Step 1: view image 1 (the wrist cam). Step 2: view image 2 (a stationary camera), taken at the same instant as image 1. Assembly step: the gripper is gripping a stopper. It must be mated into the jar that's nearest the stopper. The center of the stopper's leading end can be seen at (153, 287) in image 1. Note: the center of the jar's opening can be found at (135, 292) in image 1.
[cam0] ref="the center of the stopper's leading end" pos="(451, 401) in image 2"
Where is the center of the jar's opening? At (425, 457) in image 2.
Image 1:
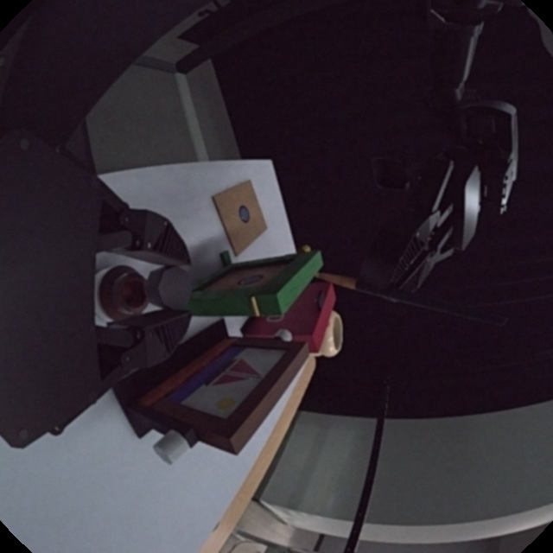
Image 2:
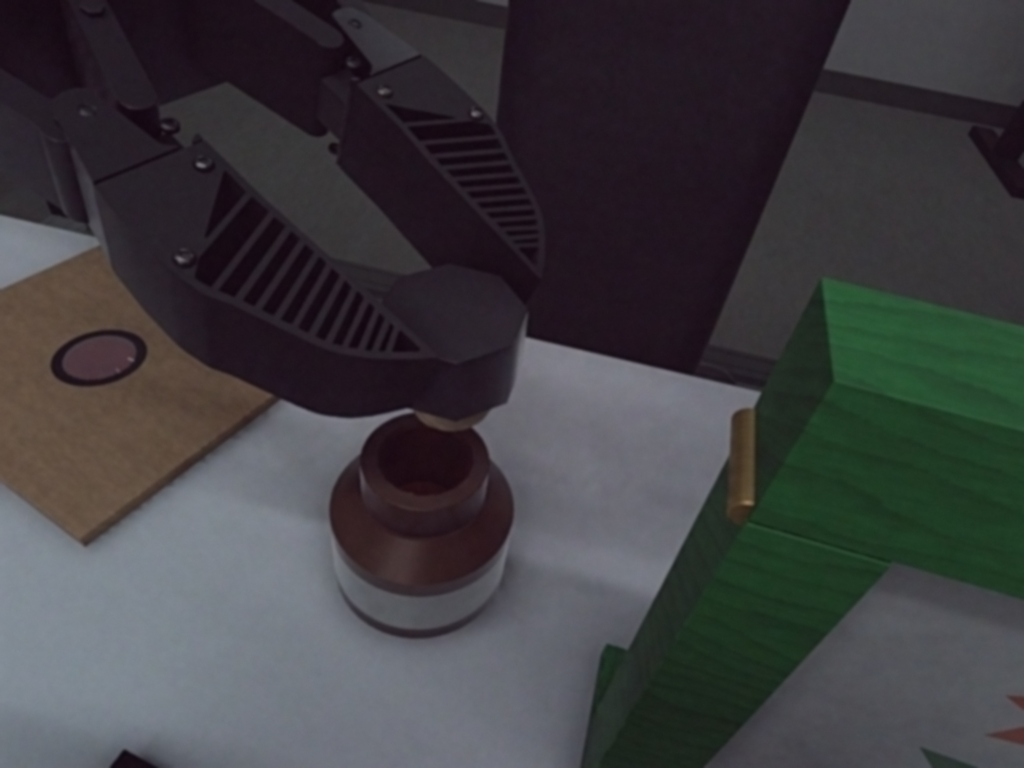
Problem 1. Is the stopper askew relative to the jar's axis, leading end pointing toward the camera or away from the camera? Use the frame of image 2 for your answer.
away
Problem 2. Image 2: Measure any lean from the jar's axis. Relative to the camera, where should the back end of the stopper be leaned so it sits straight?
Away from the camera
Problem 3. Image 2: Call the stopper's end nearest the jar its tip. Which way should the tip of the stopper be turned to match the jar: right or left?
Left
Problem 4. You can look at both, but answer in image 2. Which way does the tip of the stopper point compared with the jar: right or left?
Right
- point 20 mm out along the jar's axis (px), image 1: (147, 291)
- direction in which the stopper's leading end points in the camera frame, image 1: [-0.88, 0.03, 0.47]
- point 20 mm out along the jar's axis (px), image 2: (428, 404)
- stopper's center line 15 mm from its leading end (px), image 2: (452, 356)
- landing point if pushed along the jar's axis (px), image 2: (446, 460)
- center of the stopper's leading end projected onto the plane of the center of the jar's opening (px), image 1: (139, 289)
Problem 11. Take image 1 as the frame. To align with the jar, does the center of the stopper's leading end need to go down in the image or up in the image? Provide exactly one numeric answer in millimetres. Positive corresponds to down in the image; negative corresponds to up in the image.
2
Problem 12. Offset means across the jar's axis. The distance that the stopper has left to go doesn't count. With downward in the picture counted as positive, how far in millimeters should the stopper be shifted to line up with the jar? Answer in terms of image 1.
+2 mm
